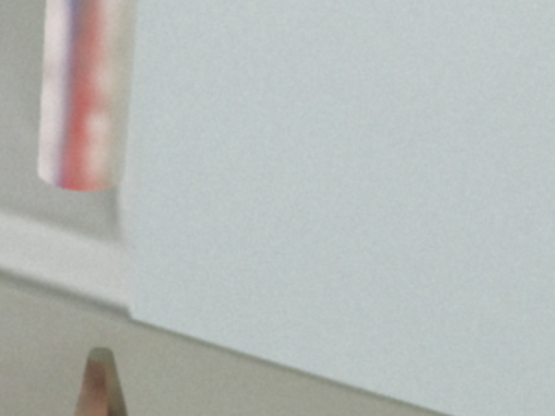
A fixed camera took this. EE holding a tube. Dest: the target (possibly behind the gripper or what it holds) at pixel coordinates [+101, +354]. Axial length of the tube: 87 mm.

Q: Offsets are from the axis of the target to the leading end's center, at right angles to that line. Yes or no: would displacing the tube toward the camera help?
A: No
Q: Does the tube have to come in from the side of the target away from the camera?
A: No
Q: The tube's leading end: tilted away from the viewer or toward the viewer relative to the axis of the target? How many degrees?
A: 5.0 degrees toward
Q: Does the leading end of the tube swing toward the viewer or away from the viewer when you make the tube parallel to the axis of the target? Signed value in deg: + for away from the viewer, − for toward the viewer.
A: 5.0
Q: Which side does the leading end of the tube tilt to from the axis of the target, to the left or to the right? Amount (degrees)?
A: 3.5 degrees left
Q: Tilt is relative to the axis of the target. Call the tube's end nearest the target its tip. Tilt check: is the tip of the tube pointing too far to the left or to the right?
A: left
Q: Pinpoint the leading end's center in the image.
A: (81, 173)
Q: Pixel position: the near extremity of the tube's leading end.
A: (81, 191)
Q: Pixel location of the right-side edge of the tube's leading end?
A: (125, 175)
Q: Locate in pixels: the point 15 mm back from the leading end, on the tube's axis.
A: (87, 71)
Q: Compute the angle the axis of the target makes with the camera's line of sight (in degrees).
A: 53.8
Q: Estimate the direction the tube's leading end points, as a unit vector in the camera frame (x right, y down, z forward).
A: [-0.11, 0.90, 0.43]
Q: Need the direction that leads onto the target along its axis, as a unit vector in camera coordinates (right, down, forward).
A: [-0.05, 0.86, 0.51]
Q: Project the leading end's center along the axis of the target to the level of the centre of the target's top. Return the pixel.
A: (81, 368)
